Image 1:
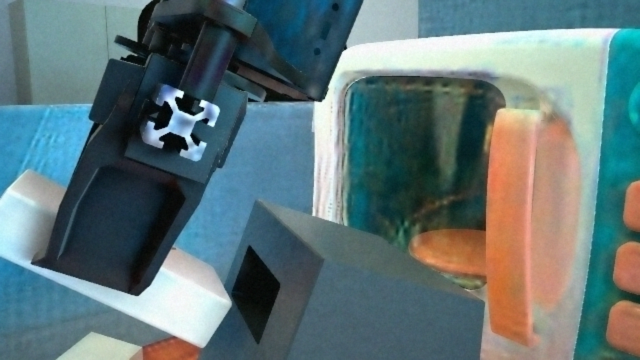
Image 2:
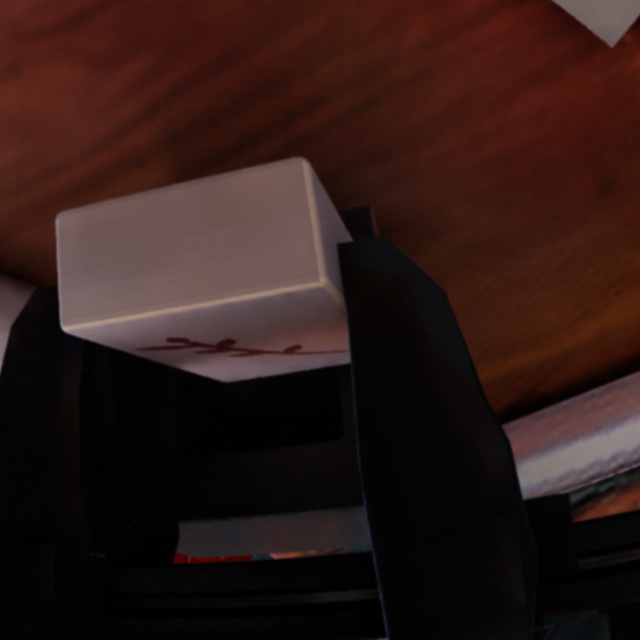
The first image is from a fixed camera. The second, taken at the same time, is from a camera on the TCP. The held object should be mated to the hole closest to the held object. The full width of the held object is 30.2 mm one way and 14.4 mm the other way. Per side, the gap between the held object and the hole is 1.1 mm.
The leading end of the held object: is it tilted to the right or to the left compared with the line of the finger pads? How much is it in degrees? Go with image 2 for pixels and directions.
0°

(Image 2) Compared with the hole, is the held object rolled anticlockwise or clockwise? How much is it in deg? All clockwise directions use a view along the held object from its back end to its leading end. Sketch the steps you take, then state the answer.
Across its leading end, its midline runs from [294, 293] to [304, 371]
Matched to the hole, that would run from [294, 293] to [303, 371]
So it's rolled about 1° anticlockwise
Answer: Anticlockwise, 1°

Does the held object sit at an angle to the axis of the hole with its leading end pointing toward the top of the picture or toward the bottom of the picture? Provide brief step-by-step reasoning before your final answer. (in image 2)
Leading end at [299, 331]
50 mm back along its center line: [208, 267]
If it were straight, that would be at [196, 177]
The difference has a component of 85.1 px toward the bottom of the picture
At about 6.97 px/mm, that's 85.1 / 6.97 = 12.2 mm
Its back end leans asin(12.2 / 50) = 14° that way, so its leading end points toward the top of the picture
Answer: Up

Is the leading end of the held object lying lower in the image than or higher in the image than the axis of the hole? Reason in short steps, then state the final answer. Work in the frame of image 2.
Leading end at [299, 331], hole at [255, 407]
Gap along the axis ≈ 6.7 mm
Pushed straight in, it lands at [308, 345]
Its miss has a component of 54.7 px toward the top of the picture
Scale that way ≈ 5.01 px/mm
Offset = 54.7 / 5.01 = 10.9 mm
Answer: Higher

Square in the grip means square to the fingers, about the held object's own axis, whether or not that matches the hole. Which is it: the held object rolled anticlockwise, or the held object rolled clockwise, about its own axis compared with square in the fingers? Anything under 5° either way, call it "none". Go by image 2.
none

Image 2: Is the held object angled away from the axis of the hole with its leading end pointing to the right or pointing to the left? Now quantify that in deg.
Left, 1°

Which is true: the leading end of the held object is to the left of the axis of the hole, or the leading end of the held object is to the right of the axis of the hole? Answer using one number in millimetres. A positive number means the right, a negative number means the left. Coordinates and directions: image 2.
10.5
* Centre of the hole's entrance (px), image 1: [253, 289]
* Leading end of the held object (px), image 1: [210, 304]
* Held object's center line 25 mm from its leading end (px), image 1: [132, 266]
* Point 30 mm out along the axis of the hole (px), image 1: [144, 265]
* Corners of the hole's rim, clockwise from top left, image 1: [249, 243], [281, 284], [258, 346], [230, 294]
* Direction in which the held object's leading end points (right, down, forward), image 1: [0.76, 0.52, 0.40]
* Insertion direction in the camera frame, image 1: [0.86, 0.29, 0.42]
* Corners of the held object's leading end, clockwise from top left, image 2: [215, 307], [375, 278], [388, 357], [223, 383]
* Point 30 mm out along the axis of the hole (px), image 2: [195, 348]
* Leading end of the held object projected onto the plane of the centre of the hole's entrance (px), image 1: [231, 309]

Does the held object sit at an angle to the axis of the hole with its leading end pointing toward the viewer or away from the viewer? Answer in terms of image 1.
Away

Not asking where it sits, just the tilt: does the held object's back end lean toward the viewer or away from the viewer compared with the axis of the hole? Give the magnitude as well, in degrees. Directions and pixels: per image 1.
Toward, 4°
